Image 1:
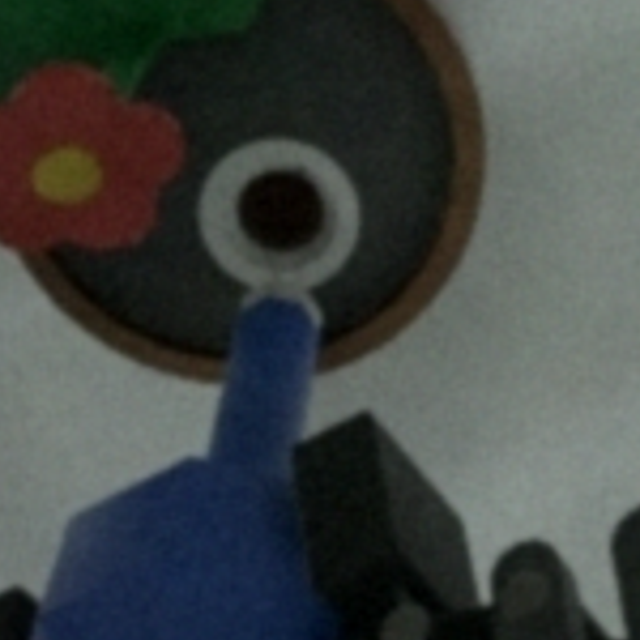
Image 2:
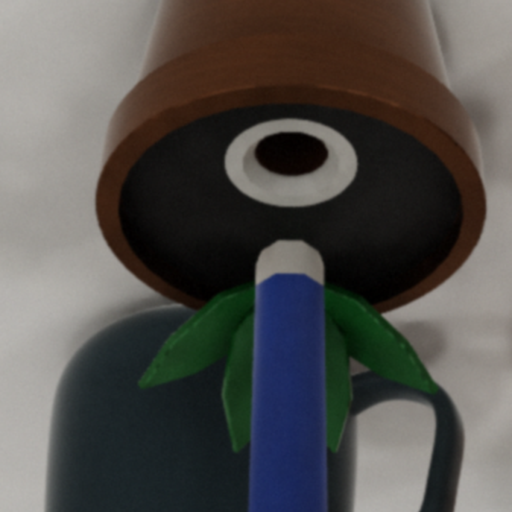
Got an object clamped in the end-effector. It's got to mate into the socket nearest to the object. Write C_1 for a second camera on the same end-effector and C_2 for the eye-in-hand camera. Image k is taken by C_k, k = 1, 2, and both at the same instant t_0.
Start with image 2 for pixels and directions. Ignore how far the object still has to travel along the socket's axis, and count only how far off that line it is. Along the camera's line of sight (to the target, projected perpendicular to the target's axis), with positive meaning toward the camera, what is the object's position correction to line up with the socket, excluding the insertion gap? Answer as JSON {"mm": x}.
{"mm": -5}
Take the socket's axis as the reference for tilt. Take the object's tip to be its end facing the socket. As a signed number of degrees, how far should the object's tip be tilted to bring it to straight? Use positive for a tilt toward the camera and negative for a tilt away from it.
+2.9°
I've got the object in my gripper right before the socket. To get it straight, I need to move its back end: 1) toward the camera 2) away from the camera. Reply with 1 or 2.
2
